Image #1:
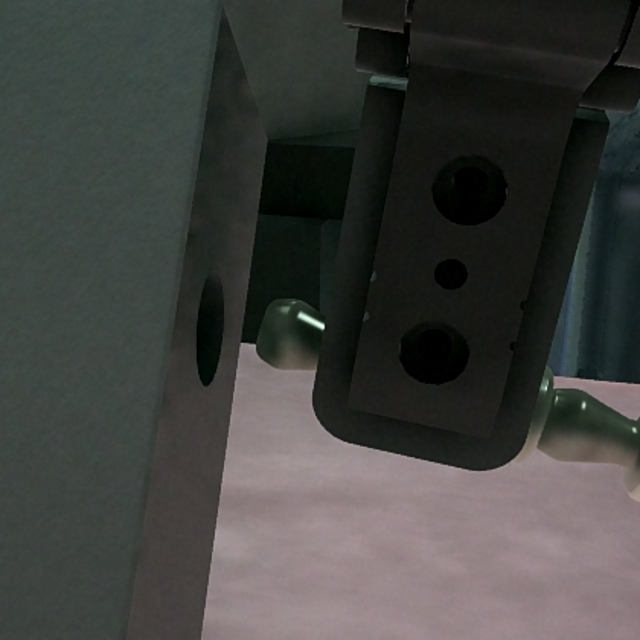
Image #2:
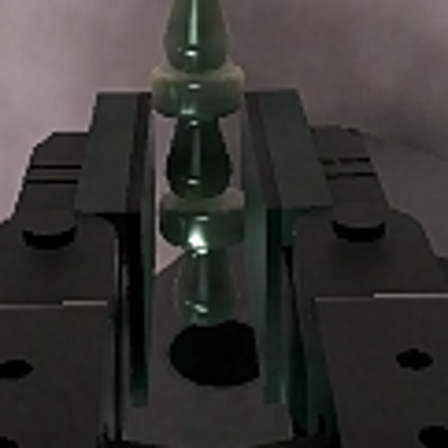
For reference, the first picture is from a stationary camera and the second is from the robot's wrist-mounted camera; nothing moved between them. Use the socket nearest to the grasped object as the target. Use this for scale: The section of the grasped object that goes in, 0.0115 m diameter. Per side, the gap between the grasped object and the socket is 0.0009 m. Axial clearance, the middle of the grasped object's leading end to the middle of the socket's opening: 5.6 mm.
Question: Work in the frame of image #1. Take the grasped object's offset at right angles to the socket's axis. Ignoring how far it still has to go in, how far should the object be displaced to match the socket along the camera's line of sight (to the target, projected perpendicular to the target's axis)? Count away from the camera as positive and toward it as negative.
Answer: -1.8 mm
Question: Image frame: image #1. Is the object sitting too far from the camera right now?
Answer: Yes
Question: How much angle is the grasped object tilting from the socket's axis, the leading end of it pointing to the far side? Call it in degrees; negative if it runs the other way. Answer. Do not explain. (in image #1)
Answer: -6
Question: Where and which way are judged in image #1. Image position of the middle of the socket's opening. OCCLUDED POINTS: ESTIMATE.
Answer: (210, 328)
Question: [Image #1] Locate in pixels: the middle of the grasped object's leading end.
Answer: (262, 326)
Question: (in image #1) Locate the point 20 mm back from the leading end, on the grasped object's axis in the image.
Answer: (432, 378)
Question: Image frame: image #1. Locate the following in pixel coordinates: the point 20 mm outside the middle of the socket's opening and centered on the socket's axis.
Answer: (386, 341)
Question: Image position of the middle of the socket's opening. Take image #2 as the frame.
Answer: (220, 352)
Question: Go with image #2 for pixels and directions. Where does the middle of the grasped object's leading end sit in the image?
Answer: (206, 317)
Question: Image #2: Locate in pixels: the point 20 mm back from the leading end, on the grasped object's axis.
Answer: (203, 167)
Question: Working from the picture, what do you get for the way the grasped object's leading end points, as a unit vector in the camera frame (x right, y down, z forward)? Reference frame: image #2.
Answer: [0.01, 0.97, 0.22]
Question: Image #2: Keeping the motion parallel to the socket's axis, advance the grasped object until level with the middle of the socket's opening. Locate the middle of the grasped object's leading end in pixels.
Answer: (206, 352)
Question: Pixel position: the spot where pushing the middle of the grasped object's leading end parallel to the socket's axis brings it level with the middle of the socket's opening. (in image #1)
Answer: (214, 323)
